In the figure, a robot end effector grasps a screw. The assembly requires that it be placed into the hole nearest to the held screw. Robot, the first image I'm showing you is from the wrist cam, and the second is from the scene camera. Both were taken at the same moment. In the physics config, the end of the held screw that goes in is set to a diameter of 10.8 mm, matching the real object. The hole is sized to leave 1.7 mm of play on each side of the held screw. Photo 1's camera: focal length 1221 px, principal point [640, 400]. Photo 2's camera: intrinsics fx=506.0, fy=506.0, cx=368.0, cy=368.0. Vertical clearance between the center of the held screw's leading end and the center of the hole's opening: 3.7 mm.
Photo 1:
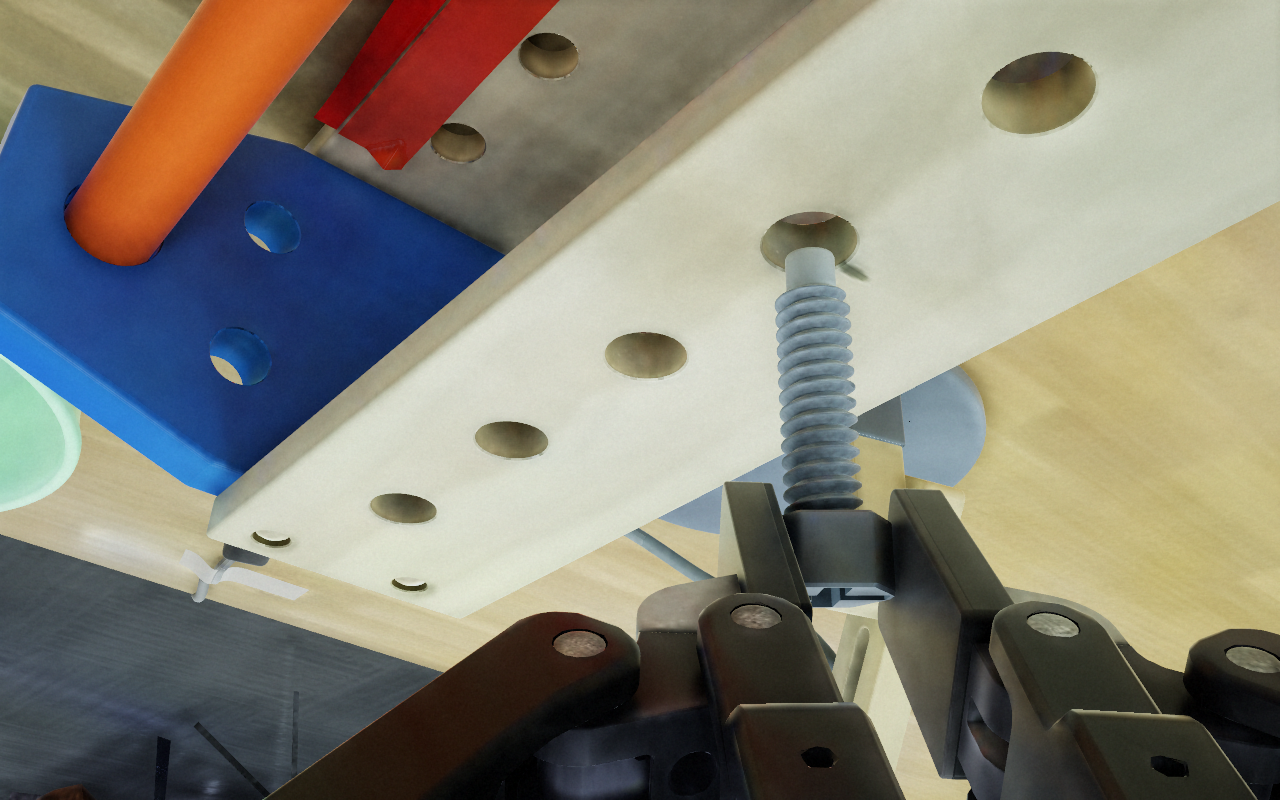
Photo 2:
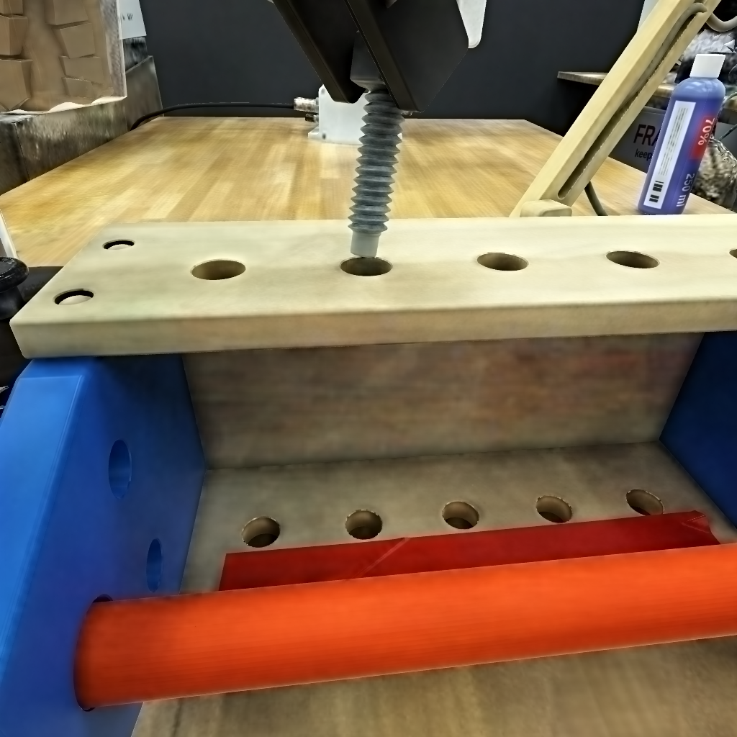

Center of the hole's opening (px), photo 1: [809, 244]
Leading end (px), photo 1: [809, 256]
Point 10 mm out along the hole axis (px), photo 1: [812, 296]
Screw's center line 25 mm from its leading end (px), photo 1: [818, 414]
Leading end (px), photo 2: [362, 254]
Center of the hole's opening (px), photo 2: [366, 265]
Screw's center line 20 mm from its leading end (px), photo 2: [374, 178]
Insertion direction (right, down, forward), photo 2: [-0.02, 0.83, 0.55]
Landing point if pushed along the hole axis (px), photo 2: [362, 267]
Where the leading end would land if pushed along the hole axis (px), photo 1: [808, 236]

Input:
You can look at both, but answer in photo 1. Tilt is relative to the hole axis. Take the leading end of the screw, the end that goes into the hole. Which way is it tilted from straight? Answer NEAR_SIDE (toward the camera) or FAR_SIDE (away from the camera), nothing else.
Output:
NEAR_SIDE

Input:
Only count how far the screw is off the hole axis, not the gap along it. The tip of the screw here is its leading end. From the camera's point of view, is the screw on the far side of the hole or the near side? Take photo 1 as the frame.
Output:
The near side

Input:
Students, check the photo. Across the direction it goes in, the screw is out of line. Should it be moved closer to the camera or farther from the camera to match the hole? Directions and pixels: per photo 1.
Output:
Farther
